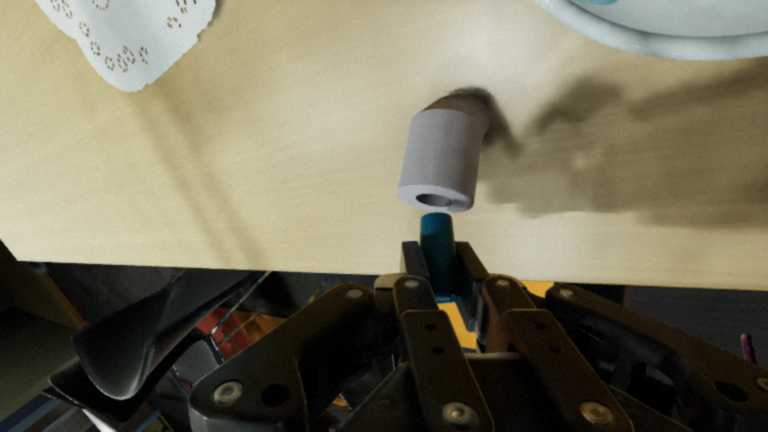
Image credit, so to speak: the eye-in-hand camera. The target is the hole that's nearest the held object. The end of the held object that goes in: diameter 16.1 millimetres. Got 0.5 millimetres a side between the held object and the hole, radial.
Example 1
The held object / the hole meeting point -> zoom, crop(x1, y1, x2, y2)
crop(340, 150, 500, 310)
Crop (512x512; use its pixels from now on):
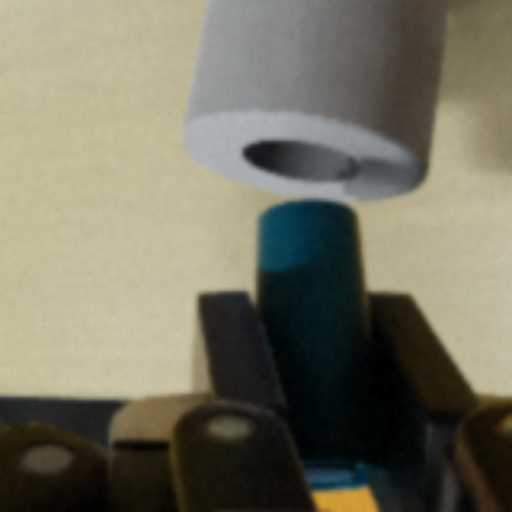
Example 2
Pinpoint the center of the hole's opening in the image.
(301, 161)
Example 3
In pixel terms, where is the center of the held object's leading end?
(307, 218)
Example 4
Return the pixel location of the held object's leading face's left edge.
(256, 218)
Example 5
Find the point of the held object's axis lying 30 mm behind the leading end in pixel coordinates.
(316, 435)
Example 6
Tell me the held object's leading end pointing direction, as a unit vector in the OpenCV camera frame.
[0.02, -0.92, 0.40]
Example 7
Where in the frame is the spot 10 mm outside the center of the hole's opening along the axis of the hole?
(290, 229)
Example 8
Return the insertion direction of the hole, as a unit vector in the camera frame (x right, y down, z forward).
[0.19, -0.95, 0.26]
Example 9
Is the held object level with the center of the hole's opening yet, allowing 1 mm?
No
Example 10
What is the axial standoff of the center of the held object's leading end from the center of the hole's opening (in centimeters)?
0.9 cm
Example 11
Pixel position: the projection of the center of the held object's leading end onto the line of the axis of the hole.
(291, 223)
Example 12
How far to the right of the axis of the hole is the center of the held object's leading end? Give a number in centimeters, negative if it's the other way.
0.2
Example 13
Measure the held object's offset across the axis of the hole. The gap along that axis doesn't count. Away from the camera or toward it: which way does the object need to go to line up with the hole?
away
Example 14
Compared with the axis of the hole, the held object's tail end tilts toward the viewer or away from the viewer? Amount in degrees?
Toward, 8°
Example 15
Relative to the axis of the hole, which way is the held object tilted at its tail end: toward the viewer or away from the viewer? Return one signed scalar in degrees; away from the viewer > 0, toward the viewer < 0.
-8
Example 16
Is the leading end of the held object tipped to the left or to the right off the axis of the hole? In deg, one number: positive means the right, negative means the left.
-10
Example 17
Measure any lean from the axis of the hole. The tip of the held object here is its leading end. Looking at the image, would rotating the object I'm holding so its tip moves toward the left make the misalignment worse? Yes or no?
Yes
